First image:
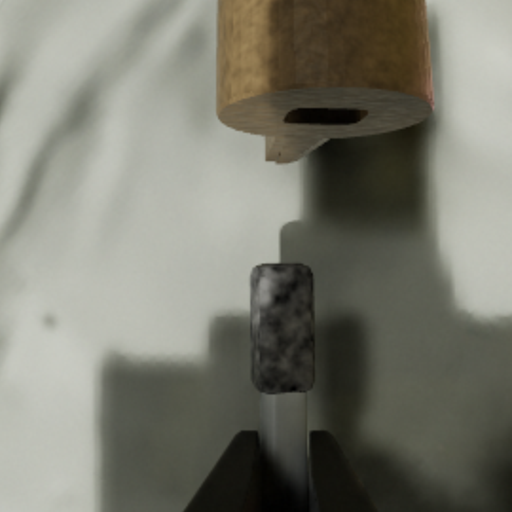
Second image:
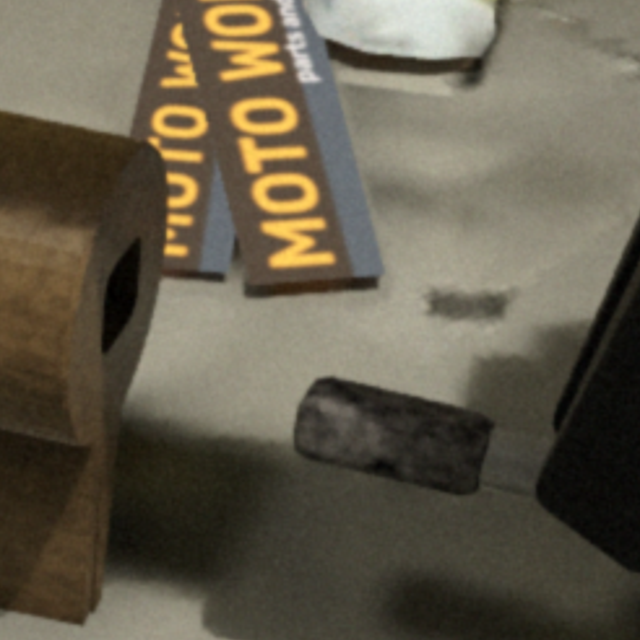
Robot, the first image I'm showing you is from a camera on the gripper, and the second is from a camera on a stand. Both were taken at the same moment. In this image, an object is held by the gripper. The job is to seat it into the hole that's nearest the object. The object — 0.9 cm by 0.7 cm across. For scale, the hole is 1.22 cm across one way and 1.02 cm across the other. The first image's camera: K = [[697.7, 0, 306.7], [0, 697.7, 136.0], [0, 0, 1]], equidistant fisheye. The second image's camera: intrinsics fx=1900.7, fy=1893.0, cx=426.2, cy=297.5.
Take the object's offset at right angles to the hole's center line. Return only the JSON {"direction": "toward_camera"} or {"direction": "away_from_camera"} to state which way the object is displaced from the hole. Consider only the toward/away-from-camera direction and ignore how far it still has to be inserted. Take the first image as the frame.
{"direction": "away_from_camera"}
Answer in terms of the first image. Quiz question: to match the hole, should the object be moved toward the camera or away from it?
Toward it
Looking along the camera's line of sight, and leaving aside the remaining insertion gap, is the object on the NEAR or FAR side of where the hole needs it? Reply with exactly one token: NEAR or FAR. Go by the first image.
FAR
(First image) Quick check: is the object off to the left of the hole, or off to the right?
It's off to the left.
